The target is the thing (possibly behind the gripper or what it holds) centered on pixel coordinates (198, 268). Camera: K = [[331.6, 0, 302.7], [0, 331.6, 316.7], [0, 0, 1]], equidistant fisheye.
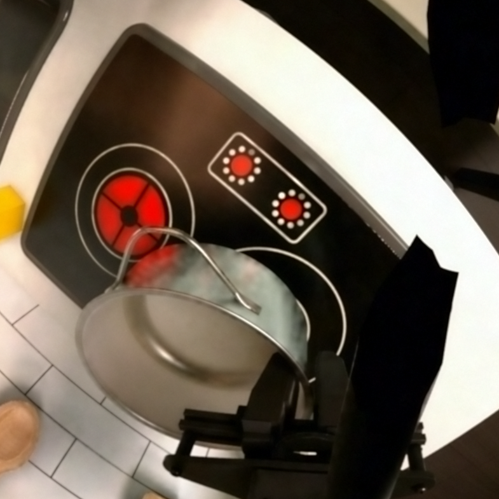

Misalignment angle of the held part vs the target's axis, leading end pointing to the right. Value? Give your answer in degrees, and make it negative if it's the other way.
2
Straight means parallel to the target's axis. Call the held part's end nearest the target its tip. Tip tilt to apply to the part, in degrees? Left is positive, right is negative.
+2°
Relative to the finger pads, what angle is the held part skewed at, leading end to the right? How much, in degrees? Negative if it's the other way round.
1
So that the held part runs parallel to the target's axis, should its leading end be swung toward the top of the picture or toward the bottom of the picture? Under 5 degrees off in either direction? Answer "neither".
down
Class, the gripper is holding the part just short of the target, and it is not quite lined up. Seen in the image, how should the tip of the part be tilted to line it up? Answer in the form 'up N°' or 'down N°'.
down 13°
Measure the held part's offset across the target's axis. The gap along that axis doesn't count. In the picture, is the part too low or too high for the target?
It's too low in the picture.
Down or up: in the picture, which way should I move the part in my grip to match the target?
up
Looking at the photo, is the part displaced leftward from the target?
No
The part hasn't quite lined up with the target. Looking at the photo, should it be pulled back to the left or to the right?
It should be pulled back to the left.
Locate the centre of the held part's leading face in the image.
(214, 318)
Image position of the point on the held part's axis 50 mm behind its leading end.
(186, 388)
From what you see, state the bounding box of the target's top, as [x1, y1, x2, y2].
[23, 31, 446, 443]
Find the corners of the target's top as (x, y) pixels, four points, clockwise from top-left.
(132, 31), (446, 310), (268, 443), (23, 246)
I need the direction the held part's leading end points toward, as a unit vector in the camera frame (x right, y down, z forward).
[0.09, -0.66, 0.75]
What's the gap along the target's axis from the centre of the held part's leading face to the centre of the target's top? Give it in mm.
22 mm
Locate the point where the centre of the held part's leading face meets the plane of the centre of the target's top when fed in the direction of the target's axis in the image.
(224, 302)
